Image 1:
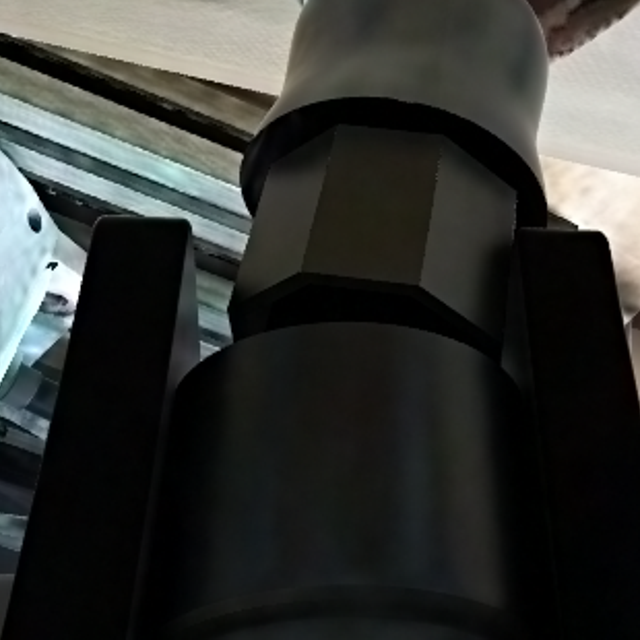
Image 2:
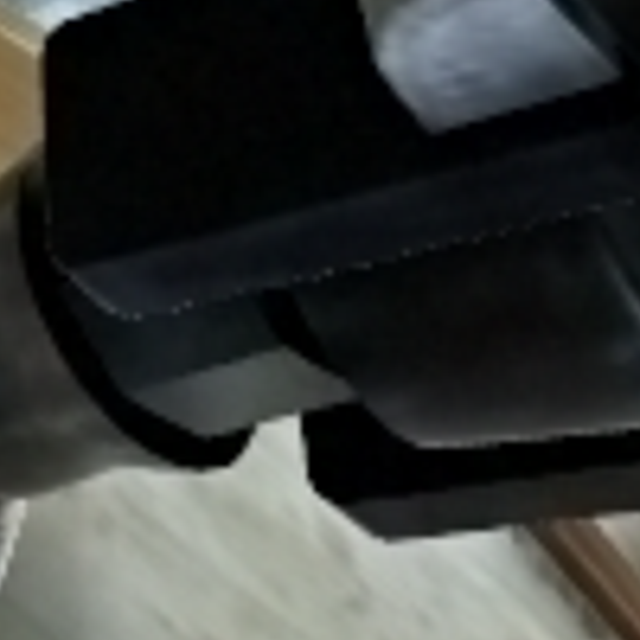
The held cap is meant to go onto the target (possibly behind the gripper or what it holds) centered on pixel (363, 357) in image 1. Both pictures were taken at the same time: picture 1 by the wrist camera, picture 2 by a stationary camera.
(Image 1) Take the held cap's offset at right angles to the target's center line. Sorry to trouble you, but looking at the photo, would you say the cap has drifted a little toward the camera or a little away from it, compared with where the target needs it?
away

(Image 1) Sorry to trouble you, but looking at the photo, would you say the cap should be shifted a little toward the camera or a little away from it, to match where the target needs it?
toward

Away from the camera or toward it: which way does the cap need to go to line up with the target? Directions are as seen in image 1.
toward

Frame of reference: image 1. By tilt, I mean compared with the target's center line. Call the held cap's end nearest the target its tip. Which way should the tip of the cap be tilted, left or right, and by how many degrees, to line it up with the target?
Right, 10 degrees
